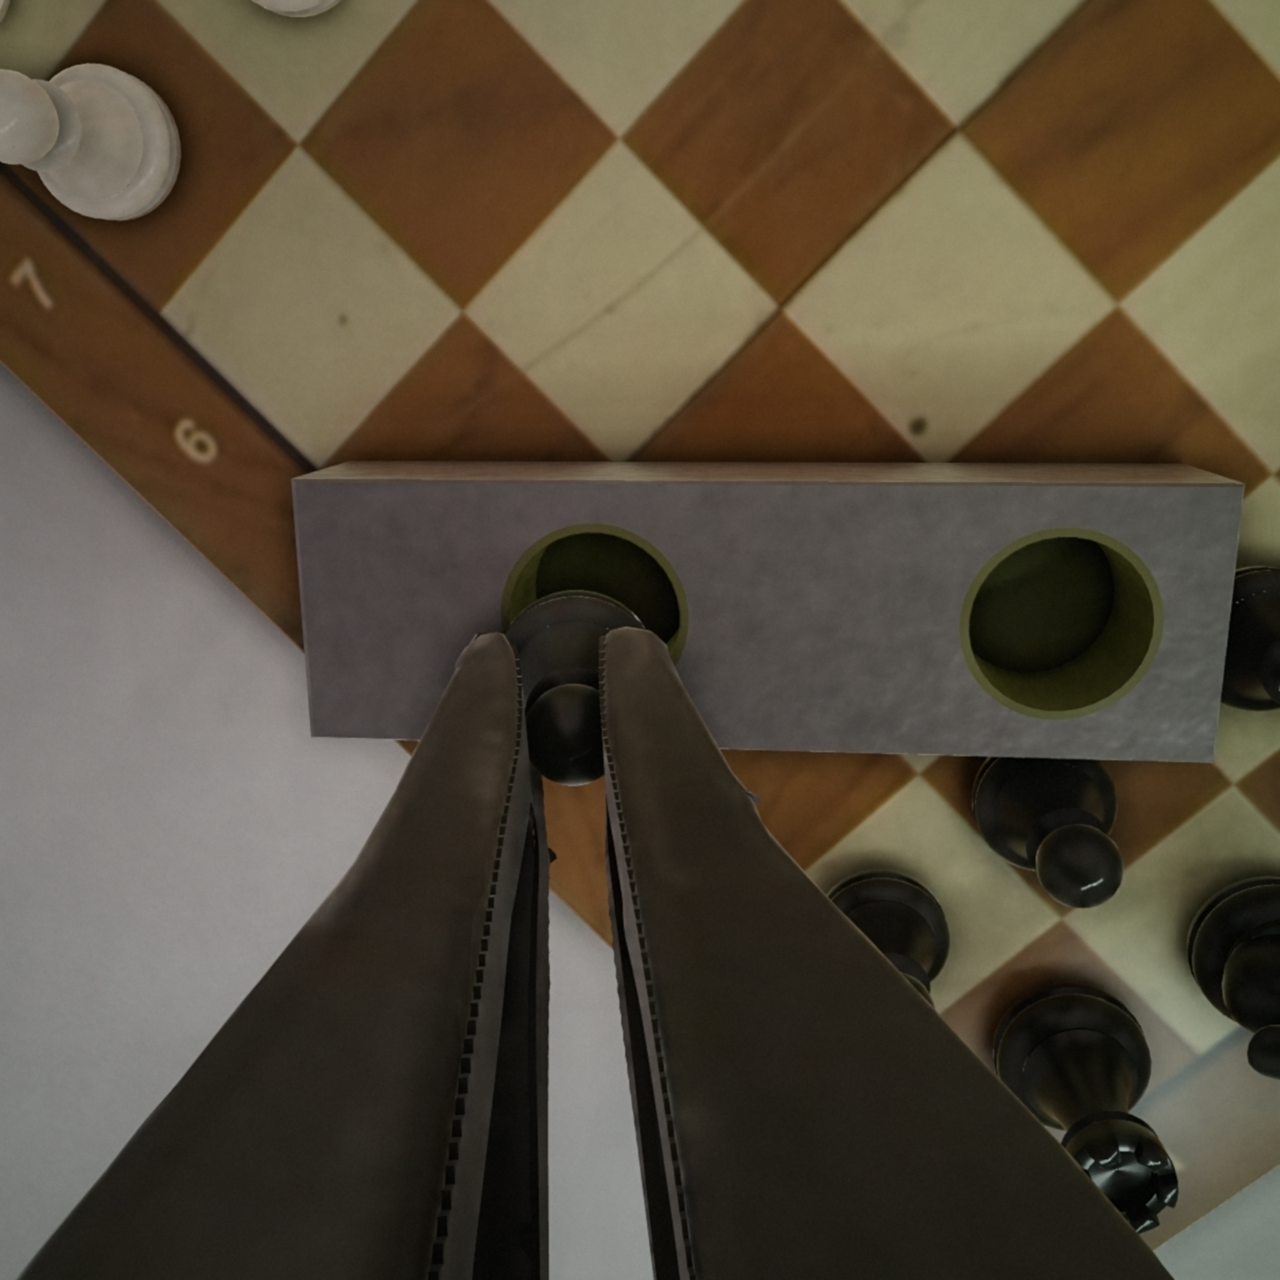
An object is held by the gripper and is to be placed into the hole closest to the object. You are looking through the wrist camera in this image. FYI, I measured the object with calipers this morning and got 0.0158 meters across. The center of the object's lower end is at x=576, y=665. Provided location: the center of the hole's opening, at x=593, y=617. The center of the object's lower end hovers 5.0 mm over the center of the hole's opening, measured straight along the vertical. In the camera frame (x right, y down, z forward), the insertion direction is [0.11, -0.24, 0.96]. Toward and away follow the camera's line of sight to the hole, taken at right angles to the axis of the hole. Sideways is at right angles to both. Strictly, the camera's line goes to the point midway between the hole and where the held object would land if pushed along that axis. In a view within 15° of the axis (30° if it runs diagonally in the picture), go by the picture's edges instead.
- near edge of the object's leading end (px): x=617, y=599
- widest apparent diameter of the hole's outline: 172 px
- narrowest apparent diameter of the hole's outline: 165 px
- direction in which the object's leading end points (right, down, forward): [-0.03, -0.27, 0.96]
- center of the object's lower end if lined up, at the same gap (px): x=586, y=629
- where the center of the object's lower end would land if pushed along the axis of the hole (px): x=584, y=653

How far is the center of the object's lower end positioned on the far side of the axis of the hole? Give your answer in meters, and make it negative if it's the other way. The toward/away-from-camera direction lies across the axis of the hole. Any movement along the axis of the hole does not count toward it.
0.0038

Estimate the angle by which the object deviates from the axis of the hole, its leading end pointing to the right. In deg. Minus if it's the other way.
-8
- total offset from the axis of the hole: 0.0039 m
